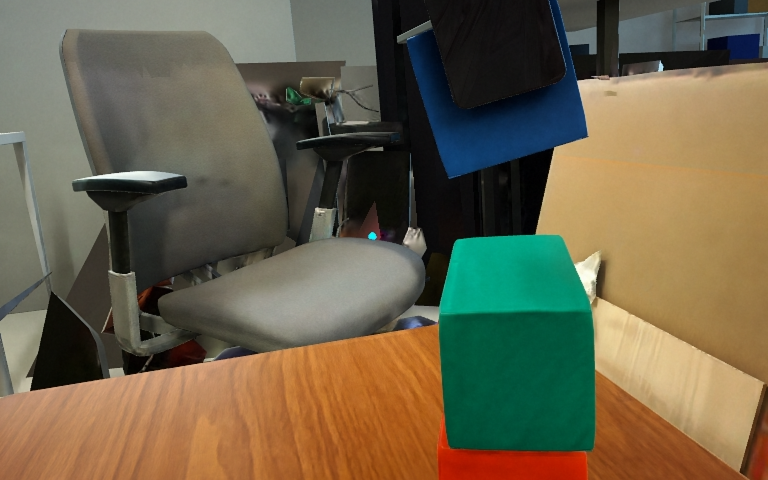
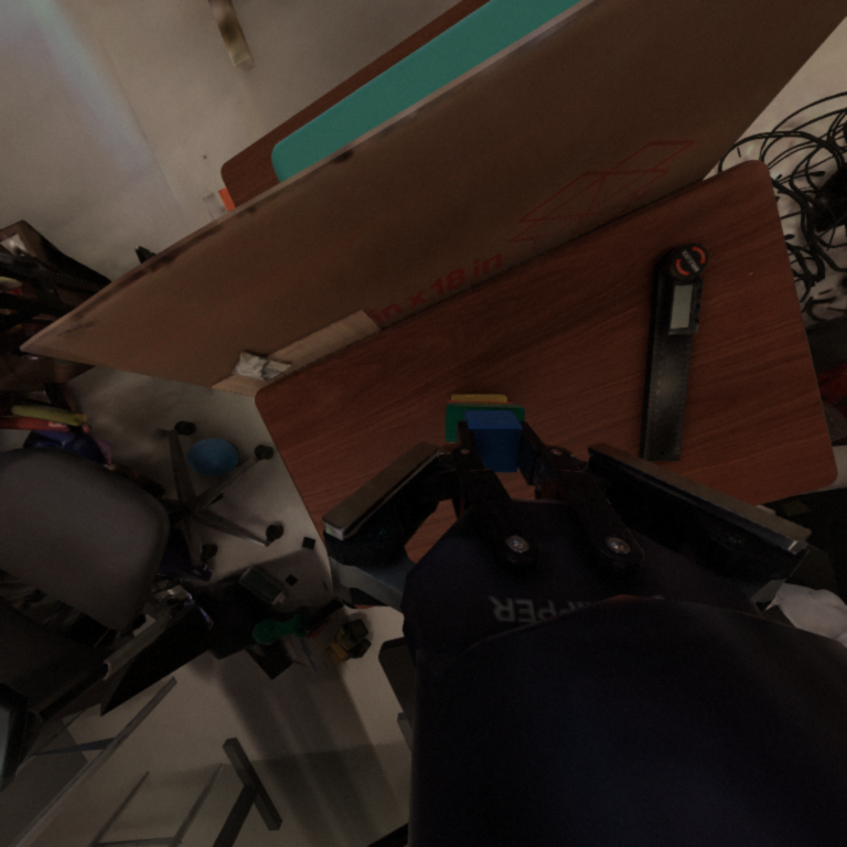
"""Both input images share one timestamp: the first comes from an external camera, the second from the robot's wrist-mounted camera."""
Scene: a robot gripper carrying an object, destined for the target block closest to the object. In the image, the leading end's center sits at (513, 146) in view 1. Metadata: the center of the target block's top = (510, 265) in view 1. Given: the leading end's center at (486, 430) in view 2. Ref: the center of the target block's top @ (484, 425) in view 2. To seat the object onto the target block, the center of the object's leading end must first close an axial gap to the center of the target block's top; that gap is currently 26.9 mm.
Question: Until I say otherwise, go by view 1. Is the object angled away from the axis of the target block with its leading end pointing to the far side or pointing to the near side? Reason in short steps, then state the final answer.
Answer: If it were straight, the object would be seen about 85° from end-on
It's seen about 80° from end-on
Its rear end leans 85 - 80 = 5° to the near side, so its leading end points to the far side
Answer: far side
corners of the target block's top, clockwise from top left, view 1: (454, 237), (562, 233), (597, 308), (435, 311)
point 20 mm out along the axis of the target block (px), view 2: (486, 430)
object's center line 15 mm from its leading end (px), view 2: (490, 440)
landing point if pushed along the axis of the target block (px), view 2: (482, 423)
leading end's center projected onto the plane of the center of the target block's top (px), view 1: (517, 263)
